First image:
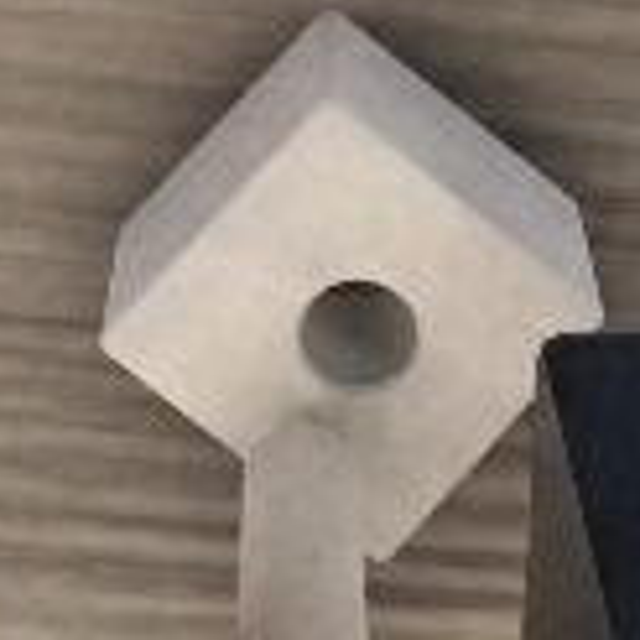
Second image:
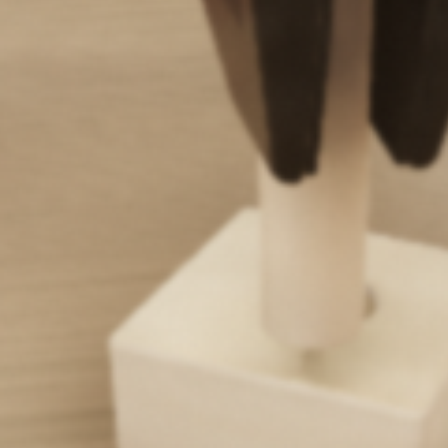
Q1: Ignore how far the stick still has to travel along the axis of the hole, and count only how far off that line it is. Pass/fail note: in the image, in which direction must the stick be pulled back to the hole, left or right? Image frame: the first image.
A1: Right

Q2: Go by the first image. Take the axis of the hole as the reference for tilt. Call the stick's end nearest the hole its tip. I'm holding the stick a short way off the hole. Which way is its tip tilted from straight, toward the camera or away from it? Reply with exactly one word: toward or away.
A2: away

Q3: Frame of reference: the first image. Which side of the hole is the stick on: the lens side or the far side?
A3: the far side

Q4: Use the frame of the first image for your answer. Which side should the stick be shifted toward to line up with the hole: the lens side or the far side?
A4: the lens side

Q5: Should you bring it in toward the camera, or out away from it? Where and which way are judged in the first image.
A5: In toward the camera
